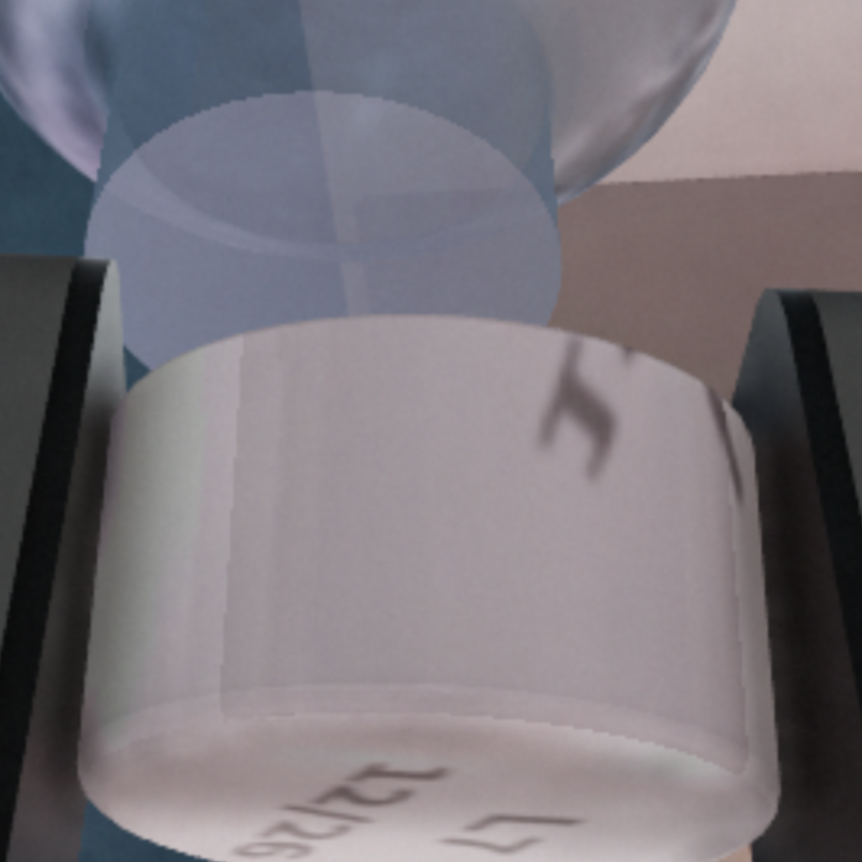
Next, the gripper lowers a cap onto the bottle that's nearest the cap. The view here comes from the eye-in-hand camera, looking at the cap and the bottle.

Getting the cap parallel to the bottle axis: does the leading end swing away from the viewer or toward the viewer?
away
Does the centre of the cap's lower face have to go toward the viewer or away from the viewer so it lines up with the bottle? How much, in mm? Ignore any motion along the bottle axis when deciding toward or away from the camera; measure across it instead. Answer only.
toward, 1.4 mm
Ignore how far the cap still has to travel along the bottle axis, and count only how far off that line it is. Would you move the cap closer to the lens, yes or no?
Yes
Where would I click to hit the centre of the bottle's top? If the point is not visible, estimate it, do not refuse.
(321, 270)
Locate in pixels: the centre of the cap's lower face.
(428, 452)
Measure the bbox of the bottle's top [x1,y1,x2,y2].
[87, 93, 560, 425]
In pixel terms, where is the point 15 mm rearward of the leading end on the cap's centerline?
(422, 767)
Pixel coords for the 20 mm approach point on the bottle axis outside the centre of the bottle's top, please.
(302, 587)
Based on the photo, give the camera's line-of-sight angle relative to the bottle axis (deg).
46°
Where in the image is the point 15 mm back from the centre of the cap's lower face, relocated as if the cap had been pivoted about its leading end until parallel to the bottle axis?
(428, 726)
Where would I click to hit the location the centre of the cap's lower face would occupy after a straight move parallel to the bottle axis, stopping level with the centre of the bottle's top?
(428, 291)
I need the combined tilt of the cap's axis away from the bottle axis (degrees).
17°
